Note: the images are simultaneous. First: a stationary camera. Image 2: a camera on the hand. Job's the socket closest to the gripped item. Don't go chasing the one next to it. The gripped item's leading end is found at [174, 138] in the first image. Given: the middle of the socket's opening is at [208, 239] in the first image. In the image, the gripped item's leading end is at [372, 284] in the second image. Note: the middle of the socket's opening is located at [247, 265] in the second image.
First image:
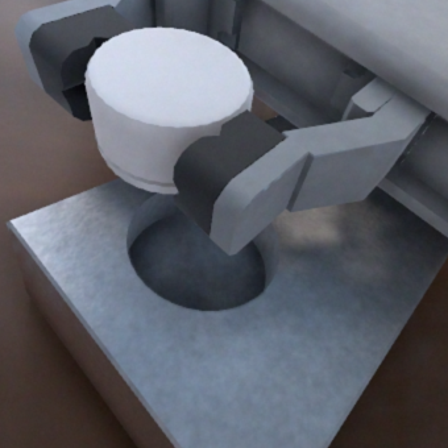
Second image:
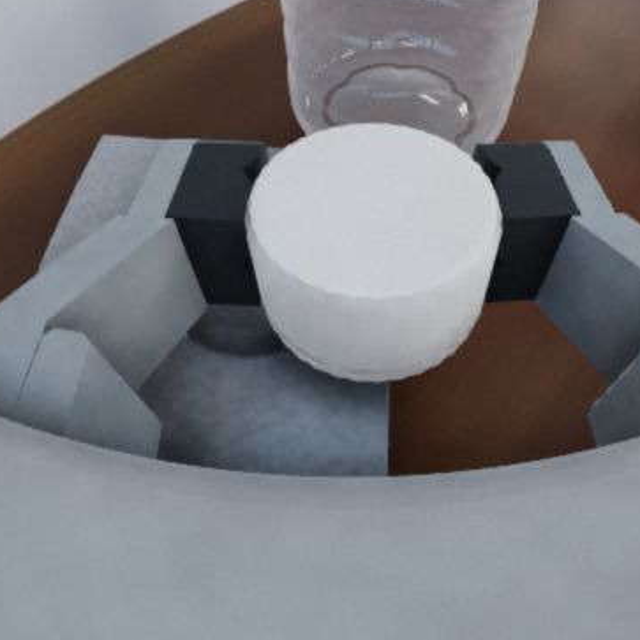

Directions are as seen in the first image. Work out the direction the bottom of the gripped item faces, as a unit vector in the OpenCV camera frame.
[-0.22, 0.58, 0.78]
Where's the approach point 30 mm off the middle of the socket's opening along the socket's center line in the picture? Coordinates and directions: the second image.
[202, 147]
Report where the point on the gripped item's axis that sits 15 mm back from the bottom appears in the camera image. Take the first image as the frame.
[174, 84]
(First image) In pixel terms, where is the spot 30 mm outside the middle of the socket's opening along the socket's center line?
[243, 130]
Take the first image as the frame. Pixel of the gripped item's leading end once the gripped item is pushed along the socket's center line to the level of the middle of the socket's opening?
[169, 167]
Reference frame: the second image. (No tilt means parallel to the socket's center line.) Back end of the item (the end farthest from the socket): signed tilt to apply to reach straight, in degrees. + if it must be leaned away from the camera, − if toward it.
-9.5°
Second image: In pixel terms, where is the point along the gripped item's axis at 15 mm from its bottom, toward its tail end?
[373, 212]
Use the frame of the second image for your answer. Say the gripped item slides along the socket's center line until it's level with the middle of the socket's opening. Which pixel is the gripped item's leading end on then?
[371, 309]
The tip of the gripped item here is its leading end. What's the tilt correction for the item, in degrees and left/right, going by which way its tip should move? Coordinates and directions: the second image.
2.3° right
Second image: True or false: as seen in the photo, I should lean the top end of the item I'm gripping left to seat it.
True
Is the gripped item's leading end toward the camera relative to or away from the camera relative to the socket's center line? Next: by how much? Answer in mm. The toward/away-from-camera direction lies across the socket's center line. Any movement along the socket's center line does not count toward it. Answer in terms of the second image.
toward, 12.5 mm
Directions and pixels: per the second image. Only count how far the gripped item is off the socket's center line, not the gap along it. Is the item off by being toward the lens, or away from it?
Toward the lens, 12.5 mm.
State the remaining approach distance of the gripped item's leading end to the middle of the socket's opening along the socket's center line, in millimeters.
9.3 mm
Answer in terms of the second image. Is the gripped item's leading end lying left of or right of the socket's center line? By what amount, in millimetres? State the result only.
right, 18.2 mm
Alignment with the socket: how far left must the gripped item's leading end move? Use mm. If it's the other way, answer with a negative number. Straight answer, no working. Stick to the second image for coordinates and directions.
18.2
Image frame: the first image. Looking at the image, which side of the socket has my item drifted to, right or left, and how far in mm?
Left, 11.9 mm
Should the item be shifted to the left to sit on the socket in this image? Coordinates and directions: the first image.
No
